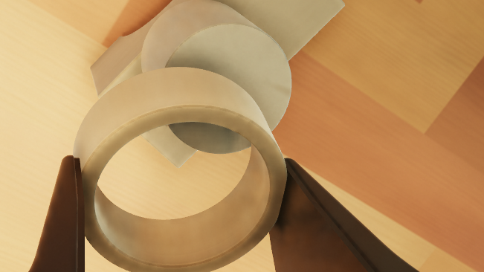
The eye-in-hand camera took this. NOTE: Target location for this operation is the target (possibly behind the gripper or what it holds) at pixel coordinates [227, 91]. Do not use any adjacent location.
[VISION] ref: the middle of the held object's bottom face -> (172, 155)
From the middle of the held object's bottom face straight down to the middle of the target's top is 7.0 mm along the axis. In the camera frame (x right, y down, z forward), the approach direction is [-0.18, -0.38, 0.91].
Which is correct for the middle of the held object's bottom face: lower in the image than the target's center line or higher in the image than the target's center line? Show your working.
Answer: Leading end at (172, 155), target at (227, 91)
Gap along the axis ≈ 7.0 mm
Pushed straight on, it lands at (166, 143)
Its miss has a component of 48.3 px down in the image
Scale that way ≈ 4.48 px/mm
Offset = 48.3 / 4.48 = 10.8 mm
So: lower
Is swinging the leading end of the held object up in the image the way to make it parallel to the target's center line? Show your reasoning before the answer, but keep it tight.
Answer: Leading end at (172, 155)
10 mm back along its center line: (179, 183)
If it were straight, that would be at (181, 174)
The difference has a component of 9.2 px down in the image
At about 4.76 px/mm, that's 9.2 / 4.76 = 1.9 mm
Its tail end leans asin(1.9 / 10) = 11° that way, so its leading end points up in the image
So: no
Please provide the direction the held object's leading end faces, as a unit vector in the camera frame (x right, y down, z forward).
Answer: [-0.15, -0.55, 0.82]
